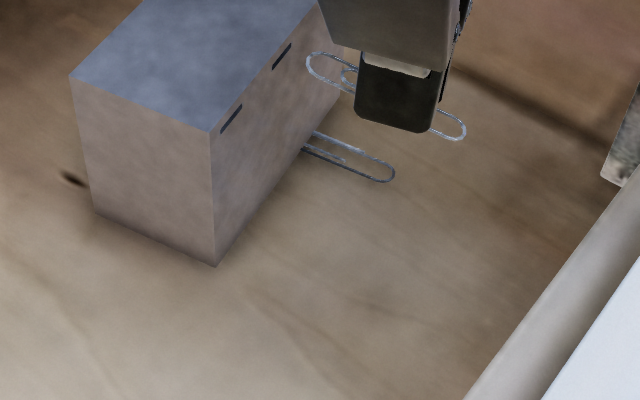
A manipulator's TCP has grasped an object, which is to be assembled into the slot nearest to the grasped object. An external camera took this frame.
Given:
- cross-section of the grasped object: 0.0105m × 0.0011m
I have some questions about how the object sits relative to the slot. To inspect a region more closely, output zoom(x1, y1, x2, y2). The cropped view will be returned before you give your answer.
zoom(240, 0, 380, 140)
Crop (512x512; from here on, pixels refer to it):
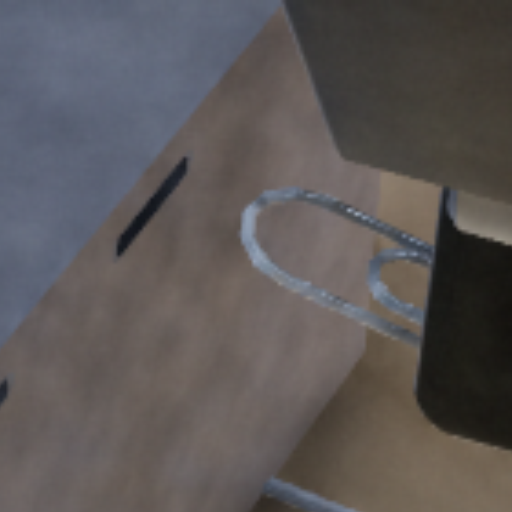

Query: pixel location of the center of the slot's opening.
x=152, y=205

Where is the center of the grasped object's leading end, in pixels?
x=243, y=211

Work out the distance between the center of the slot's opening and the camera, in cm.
28.0 cm

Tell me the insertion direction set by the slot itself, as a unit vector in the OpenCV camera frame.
[-0.89, -0.37, 0.25]

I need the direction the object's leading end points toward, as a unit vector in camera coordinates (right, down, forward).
[-0.91, -0.42, -0.03]

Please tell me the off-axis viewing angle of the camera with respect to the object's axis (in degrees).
88 degrees

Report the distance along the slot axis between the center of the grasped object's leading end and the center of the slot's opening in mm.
7.3 mm

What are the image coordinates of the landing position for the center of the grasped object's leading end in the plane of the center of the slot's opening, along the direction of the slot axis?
x=157, y=178

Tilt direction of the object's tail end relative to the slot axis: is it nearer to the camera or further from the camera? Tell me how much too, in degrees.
further, 16 degrees

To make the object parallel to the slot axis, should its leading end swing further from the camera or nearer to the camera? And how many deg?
further, 16 degrees

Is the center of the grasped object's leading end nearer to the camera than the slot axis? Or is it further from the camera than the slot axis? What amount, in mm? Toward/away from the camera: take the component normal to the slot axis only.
nearer, 1.0 mm

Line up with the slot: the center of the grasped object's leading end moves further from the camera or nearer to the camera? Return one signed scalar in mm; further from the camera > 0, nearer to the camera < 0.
1.0

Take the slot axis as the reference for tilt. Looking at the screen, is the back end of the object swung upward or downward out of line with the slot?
downward
